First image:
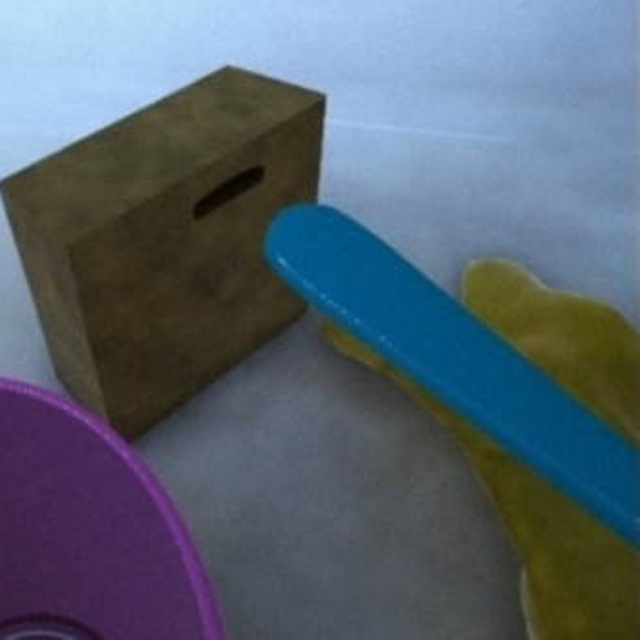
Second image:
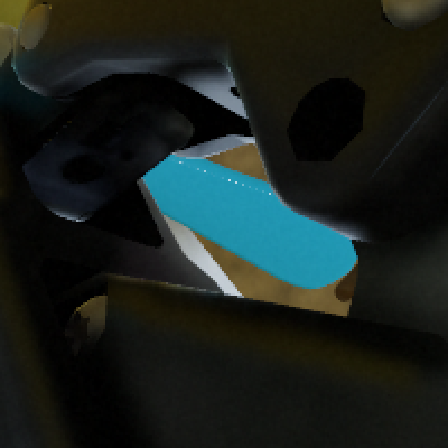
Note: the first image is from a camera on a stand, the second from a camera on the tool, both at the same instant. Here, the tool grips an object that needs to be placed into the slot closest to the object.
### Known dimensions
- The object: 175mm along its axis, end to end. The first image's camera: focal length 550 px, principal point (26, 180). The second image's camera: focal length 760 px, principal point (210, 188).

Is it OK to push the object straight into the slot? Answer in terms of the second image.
No. Tilt the object's back end 7 degrees toward the bottom of the picture and 16 degrees nearer to the camera, pivoting on its leading end. Then push it straight in.
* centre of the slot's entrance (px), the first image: (229, 190)
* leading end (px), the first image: (279, 215)
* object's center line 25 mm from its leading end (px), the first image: (380, 294)
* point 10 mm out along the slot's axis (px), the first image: (262, 207)
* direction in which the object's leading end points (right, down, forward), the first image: [-0.56, -0.60, 0.57]
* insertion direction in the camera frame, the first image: [-0.49, -0.39, 0.78]
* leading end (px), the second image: (347, 264)
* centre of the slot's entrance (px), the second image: (367, 269)
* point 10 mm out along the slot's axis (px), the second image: (352, 266)
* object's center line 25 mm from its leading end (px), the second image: (284, 236)
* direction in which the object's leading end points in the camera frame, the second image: [0.72, 0.34, 0.60]
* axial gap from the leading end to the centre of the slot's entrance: 14.9 mm
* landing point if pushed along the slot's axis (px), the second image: (368, 270)
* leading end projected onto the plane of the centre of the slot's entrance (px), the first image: (228, 189)
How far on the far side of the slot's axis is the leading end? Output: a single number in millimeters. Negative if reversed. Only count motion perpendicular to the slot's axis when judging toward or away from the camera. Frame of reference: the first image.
-0.4
